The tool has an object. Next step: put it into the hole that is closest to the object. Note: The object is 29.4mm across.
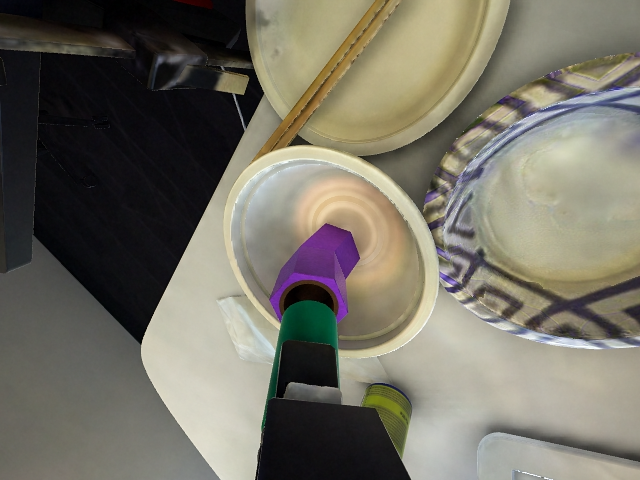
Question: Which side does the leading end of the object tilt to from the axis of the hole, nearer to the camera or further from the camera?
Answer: Nearer

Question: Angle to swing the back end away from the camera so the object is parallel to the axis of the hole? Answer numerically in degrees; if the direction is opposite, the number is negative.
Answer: -6

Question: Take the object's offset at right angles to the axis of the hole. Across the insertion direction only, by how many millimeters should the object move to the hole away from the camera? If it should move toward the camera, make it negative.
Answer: +2.7 mm

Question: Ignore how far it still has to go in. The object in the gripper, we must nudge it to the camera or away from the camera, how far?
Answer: Away from the camera, 2.7 mm.

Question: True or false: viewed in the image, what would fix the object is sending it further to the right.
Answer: False

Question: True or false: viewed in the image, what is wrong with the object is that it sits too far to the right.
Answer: True

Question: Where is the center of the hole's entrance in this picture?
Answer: [308, 306]

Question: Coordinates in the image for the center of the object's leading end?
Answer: [309, 322]

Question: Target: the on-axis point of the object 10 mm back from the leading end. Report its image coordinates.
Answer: [308, 335]

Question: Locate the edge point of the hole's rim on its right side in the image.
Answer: [333, 309]

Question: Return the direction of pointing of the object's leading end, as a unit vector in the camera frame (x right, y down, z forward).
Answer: [0.01, -0.43, 0.90]

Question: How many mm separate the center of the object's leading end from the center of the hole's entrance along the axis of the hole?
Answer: 19.9 mm

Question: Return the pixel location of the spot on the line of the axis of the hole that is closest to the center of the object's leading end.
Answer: [306, 326]

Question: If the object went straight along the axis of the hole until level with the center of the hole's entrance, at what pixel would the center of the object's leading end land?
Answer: [311, 302]
